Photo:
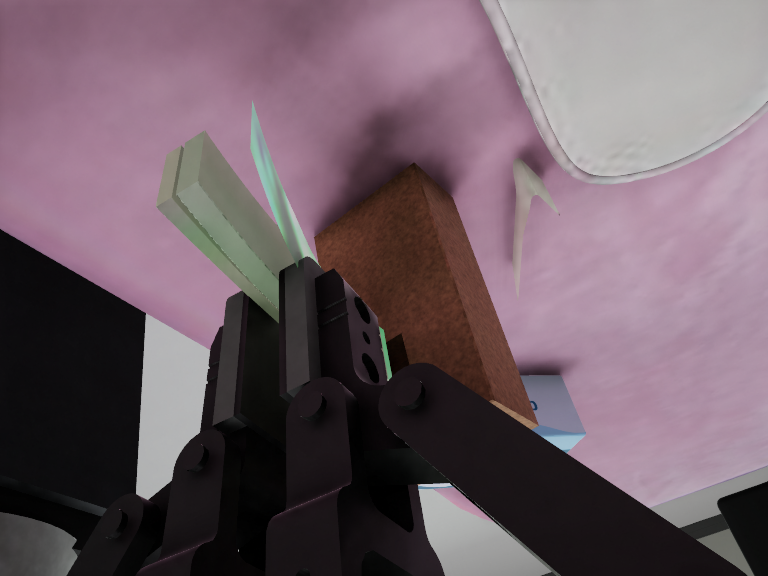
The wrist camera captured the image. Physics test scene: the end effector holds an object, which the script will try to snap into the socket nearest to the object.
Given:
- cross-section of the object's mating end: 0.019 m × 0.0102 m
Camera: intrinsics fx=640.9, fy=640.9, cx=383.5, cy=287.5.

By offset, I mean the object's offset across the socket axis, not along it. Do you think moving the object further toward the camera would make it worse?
No
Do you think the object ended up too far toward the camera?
No
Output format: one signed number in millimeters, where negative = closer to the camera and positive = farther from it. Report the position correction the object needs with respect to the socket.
-1.5
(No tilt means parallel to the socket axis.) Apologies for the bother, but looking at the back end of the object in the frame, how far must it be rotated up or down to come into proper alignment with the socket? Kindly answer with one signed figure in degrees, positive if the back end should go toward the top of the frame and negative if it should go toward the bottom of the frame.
-13°
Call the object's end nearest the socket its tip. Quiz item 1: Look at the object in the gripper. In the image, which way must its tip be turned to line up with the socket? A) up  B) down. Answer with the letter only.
A
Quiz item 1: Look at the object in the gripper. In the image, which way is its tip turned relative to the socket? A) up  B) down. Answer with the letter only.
B
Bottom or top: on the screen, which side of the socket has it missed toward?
top
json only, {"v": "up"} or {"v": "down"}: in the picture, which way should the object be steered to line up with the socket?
{"v": "down"}
